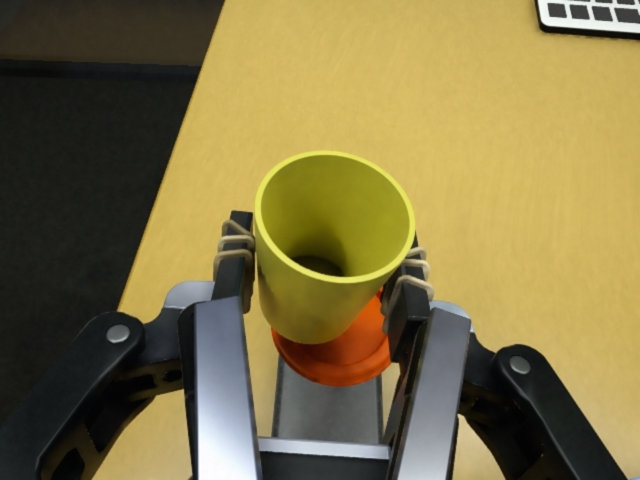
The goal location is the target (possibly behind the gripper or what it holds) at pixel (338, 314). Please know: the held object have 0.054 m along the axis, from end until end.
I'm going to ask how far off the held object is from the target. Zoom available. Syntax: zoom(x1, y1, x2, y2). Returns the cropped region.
zoom(210, 110, 480, 380)
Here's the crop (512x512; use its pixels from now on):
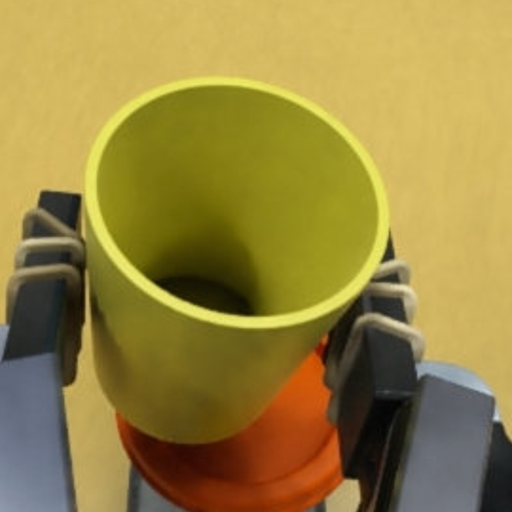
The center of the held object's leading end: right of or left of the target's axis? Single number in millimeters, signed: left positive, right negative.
11
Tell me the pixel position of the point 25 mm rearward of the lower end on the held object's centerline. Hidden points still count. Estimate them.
x=208, y=290
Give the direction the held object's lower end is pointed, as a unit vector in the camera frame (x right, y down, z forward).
[-0.16, 0.55, 0.82]
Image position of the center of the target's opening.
x=243, y=388
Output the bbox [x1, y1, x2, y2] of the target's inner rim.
[146, 306, 340, 481]
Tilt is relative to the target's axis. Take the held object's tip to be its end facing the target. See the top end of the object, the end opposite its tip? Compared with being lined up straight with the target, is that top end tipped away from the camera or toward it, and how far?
Toward the camera, 2 degrees.
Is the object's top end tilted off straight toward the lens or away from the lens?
Toward the lens, 2 degrees.
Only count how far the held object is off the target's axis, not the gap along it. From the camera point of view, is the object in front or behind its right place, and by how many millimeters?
Behind, 1 mm
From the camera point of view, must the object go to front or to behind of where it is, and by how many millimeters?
To front, 1 mm
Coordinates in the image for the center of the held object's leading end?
x=186, y=356
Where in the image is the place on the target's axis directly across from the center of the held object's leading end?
x=244, y=361
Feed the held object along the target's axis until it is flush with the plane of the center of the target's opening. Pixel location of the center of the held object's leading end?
x=188, y=383
